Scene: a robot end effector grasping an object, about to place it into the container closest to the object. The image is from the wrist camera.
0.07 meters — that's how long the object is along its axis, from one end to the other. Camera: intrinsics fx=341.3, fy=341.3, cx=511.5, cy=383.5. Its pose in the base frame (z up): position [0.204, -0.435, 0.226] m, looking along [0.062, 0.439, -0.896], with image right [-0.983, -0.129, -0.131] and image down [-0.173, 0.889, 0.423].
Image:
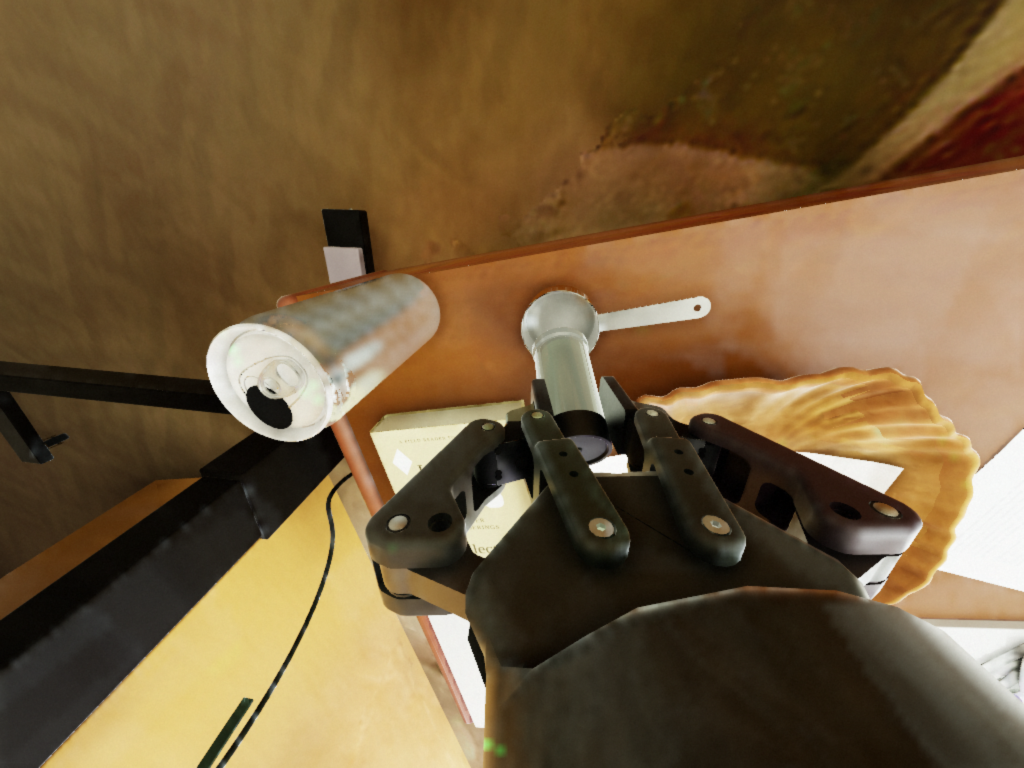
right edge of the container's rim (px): (598, 329)
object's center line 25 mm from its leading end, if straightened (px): (559, 363)

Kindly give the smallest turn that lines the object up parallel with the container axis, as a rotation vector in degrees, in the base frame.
[23, 12, 0]
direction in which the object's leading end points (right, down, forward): [-0.03, -0.76, 0.65]

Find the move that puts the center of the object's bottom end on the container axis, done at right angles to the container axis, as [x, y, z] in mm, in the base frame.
[0.0, -0.2, 0.0]
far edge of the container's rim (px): (559, 365)

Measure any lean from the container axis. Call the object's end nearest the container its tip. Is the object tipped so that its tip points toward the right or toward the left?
Its tip points toward the left.

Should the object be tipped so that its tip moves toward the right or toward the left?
Its tip should move toward the right.

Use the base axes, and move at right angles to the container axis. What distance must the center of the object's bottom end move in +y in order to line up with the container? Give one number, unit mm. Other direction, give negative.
-0.2
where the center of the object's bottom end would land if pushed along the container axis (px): (559, 330)

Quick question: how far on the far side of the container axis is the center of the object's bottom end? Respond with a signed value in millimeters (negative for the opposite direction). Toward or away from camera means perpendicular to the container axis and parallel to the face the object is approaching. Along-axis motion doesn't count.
0.2

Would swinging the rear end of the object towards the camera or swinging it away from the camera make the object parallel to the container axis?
towards

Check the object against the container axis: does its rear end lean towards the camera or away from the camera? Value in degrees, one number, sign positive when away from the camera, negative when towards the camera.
25
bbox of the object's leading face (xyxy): [532, 326, 587, 367]
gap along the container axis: 38.0 mm
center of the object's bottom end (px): (559, 348)
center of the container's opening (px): (559, 330)
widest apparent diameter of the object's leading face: 56 px
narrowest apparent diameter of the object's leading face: 39 px
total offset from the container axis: 0.2 mm
